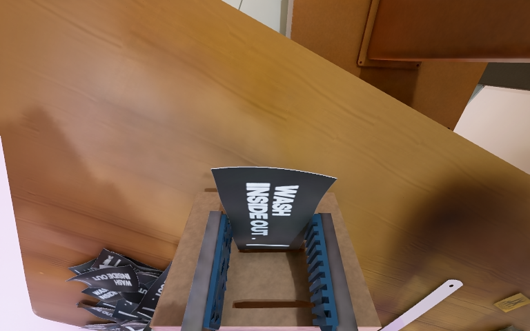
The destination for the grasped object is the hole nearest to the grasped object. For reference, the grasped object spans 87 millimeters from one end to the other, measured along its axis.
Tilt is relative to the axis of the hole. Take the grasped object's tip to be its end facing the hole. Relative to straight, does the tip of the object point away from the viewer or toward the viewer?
away

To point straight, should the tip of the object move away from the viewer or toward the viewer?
toward

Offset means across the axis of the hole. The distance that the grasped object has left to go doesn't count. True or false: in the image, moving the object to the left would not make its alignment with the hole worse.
False
